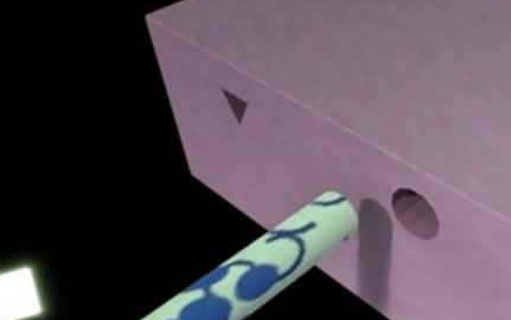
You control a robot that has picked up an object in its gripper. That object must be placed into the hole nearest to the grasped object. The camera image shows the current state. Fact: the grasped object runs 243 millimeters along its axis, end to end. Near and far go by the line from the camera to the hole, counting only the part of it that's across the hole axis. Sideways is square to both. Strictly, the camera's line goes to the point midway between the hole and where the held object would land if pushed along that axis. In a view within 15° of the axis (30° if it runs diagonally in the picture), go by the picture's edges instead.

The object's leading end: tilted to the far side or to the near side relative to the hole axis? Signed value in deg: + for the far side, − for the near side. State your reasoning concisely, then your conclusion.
If it were straight, the object would be seen about 60° from end-on
It's seen about 61° from end-on
Its back end leans 61 - 60 = 1° to the far side, so its leading end points to the near side
So: -1
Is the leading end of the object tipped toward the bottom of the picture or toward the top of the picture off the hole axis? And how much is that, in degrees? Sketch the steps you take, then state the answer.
Leading end at (344, 210)
20 mm back along its center line: (231, 292)
If it were straight, that would be at (233, 294)
The difference has a component of 2.6 px toward the top of the picture
At about 8.03 px/mm, that's 2.6 / 8.03 = 0.3 mm
Its back end leans asin(0.3 / 20) = 1° that way, so its leading end points toward the bottom of the picture
So: 1 deg down
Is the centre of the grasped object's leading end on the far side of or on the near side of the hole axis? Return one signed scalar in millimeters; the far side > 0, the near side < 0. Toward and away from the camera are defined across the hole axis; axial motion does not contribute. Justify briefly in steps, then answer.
Leading end at (344, 210), hole at (414, 214)
Gap along the axis ≈ 6.8 mm
Pushed straight in, it lands at (376, 186)
Its miss has a component of 12.9 px to the far side
Scale that way ≈ 3.89 px/mm
Offset = 12.9 / 3.89 = 3.3 mm
So: 3.3
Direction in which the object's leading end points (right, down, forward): [0.68, -0.53, 0.51]
